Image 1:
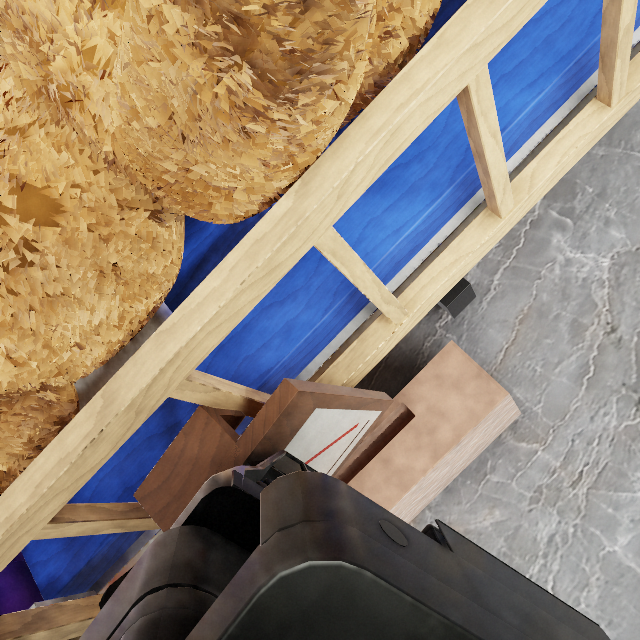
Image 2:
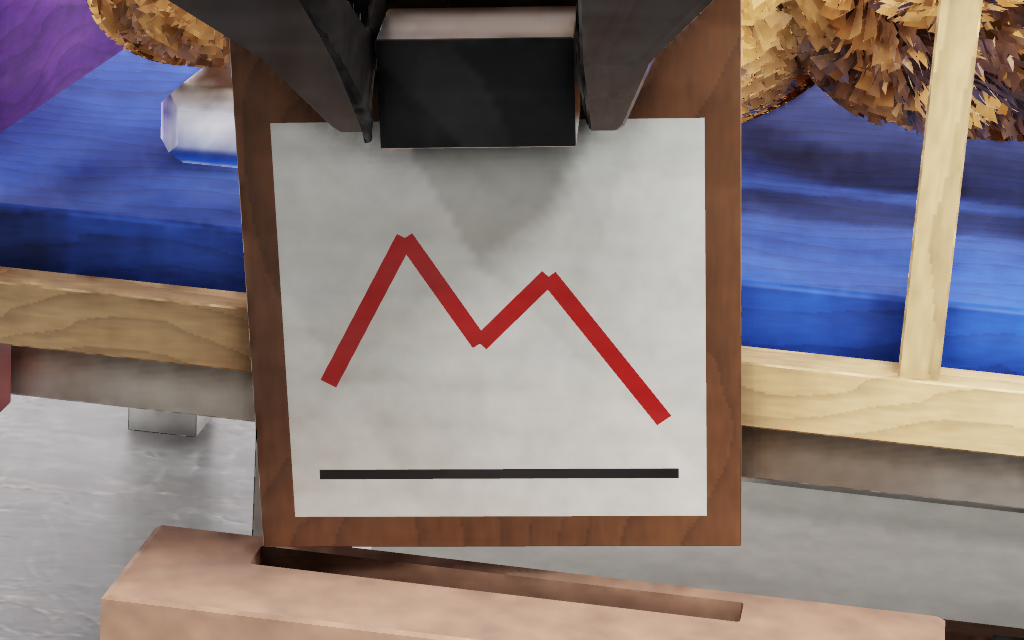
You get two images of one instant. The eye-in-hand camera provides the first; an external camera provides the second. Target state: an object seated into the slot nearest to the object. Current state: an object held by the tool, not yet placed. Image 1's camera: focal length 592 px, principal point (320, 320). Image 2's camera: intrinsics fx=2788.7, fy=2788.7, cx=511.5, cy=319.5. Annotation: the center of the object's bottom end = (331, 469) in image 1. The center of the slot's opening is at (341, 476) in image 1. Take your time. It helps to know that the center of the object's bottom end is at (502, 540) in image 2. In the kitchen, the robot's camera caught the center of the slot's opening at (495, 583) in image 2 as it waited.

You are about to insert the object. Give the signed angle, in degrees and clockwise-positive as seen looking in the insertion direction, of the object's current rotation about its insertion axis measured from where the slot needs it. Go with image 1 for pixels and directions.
-6°

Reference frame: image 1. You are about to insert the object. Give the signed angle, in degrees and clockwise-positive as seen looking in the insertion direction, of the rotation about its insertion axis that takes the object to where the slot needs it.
+6°

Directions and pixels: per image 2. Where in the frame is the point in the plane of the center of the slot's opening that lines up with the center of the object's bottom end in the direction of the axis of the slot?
(499, 576)

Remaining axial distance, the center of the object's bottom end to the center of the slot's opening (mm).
6 mm

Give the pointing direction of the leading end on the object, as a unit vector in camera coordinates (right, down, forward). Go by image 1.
[0.38, 0.15, 0.91]

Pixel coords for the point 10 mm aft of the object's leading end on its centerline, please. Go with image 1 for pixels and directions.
(321, 471)

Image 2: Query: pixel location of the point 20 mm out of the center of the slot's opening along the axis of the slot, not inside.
(504, 455)

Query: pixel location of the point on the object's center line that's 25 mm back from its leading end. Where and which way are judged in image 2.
(496, 382)

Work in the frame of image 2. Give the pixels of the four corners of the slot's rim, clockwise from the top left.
(261, 545), (743, 602), (739, 622), (249, 563)

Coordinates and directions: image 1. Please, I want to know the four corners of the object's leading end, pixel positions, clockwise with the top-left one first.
(383, 392), (393, 401), (280, 544), (271, 535)

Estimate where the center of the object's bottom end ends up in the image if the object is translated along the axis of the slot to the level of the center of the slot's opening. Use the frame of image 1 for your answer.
(336, 470)

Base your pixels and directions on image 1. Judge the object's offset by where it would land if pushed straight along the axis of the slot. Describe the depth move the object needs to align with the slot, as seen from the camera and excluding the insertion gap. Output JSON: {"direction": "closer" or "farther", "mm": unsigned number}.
{"direction": "closer", "mm": 2}

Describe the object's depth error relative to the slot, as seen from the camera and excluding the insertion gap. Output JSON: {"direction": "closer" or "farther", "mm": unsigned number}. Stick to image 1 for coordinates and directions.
{"direction": "farther", "mm": 2}

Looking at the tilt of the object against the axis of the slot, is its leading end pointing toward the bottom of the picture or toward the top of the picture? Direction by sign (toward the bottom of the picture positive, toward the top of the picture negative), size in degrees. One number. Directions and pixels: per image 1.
-6

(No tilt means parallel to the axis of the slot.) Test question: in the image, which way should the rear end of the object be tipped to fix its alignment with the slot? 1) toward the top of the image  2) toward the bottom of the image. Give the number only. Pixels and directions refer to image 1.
1

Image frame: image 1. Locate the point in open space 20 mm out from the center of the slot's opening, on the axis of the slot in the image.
(321, 474)
